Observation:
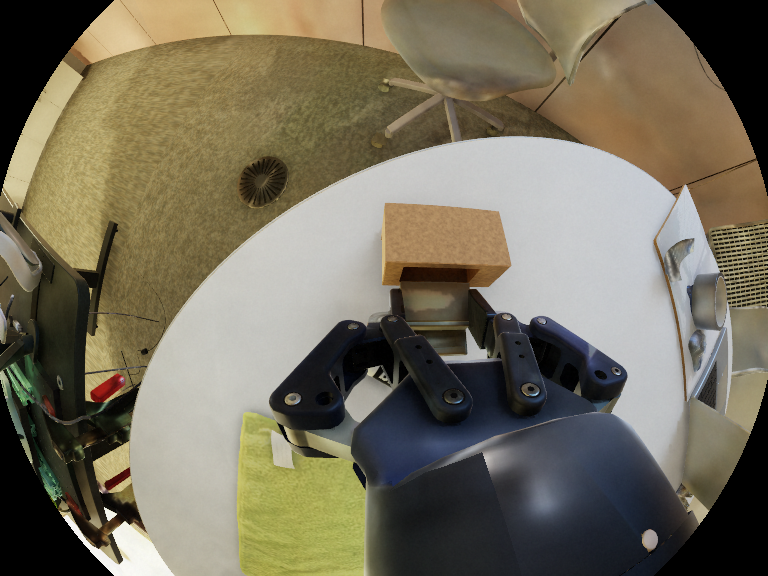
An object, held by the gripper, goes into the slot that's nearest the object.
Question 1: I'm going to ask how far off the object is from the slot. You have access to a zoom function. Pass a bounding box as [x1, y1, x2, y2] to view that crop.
[370, 210, 550, 390]
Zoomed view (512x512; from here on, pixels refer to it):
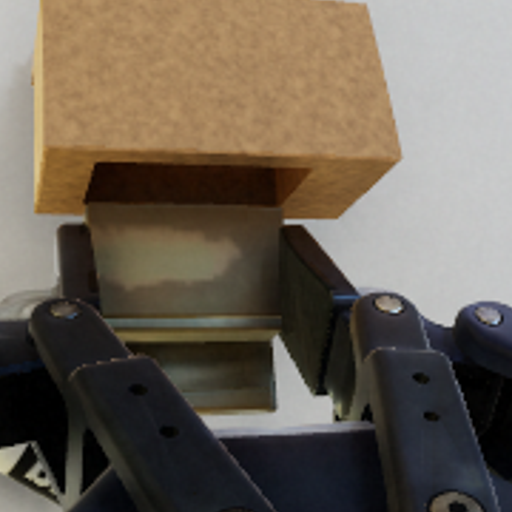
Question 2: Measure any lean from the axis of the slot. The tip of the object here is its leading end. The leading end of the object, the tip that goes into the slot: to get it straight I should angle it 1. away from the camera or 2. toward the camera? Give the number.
2
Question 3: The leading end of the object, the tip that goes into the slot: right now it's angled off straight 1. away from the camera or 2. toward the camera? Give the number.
1
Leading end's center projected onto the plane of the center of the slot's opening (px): (177, 204)
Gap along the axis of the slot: 3 mm
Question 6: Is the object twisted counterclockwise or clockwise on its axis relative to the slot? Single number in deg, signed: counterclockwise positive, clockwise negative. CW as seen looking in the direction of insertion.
+1
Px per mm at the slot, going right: 4.7
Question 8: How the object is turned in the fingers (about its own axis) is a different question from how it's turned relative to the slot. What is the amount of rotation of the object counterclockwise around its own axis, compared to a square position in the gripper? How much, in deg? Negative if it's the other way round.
-1
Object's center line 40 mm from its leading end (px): (189, 399)
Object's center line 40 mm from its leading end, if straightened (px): (189, 399)
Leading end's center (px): (178, 219)
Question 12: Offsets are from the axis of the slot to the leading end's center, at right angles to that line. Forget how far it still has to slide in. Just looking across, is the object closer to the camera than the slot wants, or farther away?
farther away
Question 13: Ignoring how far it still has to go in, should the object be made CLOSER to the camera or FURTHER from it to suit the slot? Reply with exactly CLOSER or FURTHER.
CLOSER
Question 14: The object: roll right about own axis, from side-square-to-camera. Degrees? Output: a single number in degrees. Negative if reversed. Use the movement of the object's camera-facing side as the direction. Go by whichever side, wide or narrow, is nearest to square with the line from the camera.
+13
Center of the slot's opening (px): (195, 186)
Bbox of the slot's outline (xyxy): [82, 161, 314, 208]
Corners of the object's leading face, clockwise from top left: (86, 199), (283, 203), (257, 236), (78, 234)
